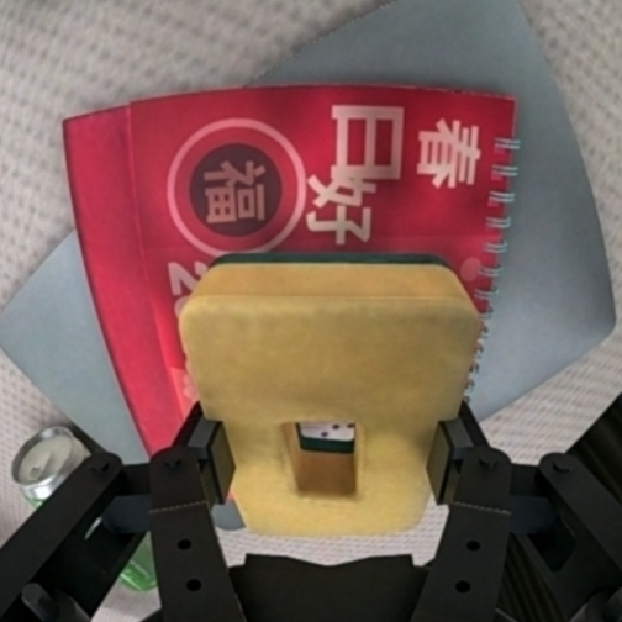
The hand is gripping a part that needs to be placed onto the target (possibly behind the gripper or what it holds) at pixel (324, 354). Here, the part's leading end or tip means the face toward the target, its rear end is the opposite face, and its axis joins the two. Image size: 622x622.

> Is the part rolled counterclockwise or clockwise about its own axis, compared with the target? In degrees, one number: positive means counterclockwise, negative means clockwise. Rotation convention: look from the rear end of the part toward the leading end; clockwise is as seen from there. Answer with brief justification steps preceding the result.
Across its leading end, its midline runs from [229, 397] to [429, 398]
Matched to the target, that would run from [229, 396] to [429, 398]
So it's rolled about 1° counterclockwise
So: 1
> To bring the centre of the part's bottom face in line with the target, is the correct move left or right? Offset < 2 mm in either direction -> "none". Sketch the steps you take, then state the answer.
Leading end at [329, 400], target at [324, 354]
Gap along the axis ≈ 30.5 mm
Pushed straight on, it lands at [323, 351]
Its miss has a component of 1.0 px left
Scale that way ≈ 2.38 px/mm
Offset = 1.0 / 2.38 = 0.4 mm
So: none
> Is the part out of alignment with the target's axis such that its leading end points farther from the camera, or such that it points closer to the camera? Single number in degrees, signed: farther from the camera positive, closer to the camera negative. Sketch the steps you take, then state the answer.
If it were straight, the part would be seen about 42° from end-on
It's seen about 44° from end-on
Its rear end leans 44 - 42 = 2° farther from the camera, so its leading end points closer to the camera
So: -2
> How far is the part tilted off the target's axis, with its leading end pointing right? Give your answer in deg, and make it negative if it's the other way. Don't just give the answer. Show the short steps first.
Leading end at [329, 400]
20 mm back along its center line: [329, 443]
If it were straight, that would be at [335, 441]
The difference has a component of 6.5 px left
At about 3.18 px/mm, that's 6.5 / 3.18 = 2.0 mm
Its rear end leans asin(2.0 / 20) = 6° that way, so its leading end points right
So: 6
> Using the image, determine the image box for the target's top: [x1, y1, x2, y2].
[123, 96, 515, 499]
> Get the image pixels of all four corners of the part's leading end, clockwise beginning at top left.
[204, 252], [456, 253], [408, 483], [250, 482]
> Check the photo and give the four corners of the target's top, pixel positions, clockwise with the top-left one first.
[123, 96], [515, 100], [438, 484], [206, 499]
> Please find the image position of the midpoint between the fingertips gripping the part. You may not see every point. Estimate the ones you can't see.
[330, 410]
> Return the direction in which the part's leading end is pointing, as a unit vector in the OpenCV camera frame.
[0.00, -0.46, 0.89]
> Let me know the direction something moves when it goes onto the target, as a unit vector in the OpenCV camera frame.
[-0.10, -0.42, 0.90]
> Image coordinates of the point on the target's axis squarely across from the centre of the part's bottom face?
[331, 403]
